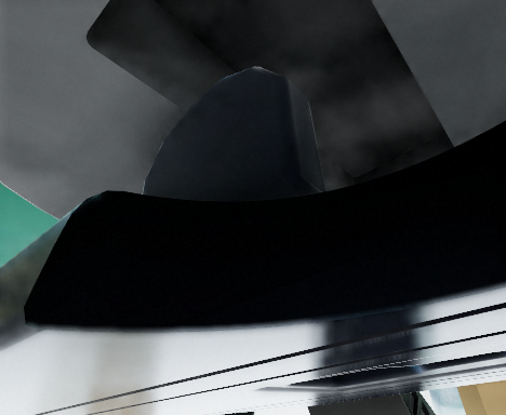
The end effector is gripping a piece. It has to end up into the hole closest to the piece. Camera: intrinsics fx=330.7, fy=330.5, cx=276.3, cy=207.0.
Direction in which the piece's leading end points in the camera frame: [-0.08, -0.83, 0.55]
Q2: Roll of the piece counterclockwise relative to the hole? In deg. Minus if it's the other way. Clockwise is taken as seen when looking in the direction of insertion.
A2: -1
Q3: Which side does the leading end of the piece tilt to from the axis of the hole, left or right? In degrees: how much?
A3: 1° left
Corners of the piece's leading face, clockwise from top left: (178, 111), (233, 62), (425, 243), (387, 257)
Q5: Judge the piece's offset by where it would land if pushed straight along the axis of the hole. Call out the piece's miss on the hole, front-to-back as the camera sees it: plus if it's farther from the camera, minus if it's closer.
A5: +11.7 mm
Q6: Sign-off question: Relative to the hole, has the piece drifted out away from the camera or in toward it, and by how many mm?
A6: Out away from the camera, 11.7 mm
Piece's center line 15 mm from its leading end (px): (359, 277)
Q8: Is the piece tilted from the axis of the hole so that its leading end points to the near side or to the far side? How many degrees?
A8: 1° to the far side
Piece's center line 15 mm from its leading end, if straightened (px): (358, 278)
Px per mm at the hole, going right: 6.7
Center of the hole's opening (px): (345, 141)
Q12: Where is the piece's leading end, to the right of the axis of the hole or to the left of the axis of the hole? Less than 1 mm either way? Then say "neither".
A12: Left
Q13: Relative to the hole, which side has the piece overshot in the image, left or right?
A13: Left
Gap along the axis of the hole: 2.5 mm
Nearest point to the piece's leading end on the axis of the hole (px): (348, 154)
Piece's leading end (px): (341, 198)
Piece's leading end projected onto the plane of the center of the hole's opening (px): (338, 187)
